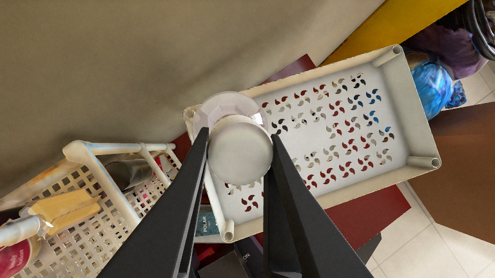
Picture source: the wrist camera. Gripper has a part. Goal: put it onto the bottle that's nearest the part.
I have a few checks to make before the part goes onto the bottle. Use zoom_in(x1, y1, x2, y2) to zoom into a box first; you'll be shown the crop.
zoom_in(160, 80, 290, 210)
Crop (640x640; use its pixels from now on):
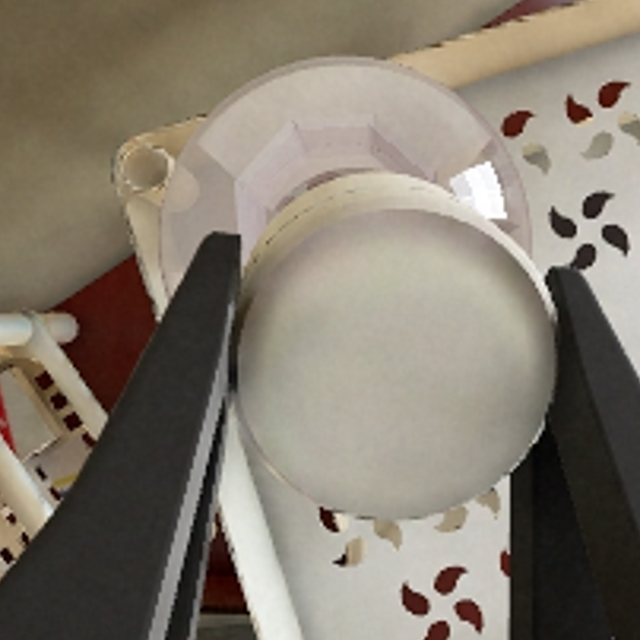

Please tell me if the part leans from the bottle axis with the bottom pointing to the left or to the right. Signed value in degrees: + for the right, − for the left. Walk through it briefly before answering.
Bottom at (378, 310)
20 mm back along its center line: (393, 351)
If it were straight, that would be at (380, 305)
The difference has a component of 12.9 px to the right
At about 10.45 px/mm, that's 12.9 / 10.45 = 1.2 mm
Its back end leans asin(1.2 / 20) = 3° that way, so its bottom points to the left
Final answer: -3

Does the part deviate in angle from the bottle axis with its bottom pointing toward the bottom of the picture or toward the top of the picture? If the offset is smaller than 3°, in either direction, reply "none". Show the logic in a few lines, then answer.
Bottom at (378, 310)
20 mm back along its center line: (393, 351)
If it were straight, that would be at (380, 305)
The difference has a component of 46.2 px toward the bottom of the picture
At about 10.45 px/mm, that's 46.2 / 10.45 = 4.4 mm
Its back end leans asin(4.4 / 20) = 13° that way, so its bottom points toward the top of the picture
Final answer: Up

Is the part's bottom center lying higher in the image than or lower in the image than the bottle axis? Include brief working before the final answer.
Bottom at (378, 310), bottle at (339, 216)
Gap along the axis ≈ 6.7 mm
Pushed straight on, it lands at (377, 312)
Its miss has a component of 95.5 px toward the bottom of the picture
Scale that way ≈ 8.06 px/mm
Offset = 95.5 / 8.06 = 11.8 mm
Final answer: Lower

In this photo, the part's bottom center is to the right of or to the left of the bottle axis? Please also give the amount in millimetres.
Right, 4.8 mm

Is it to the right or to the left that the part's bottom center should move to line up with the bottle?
Left
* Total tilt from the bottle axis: 13°
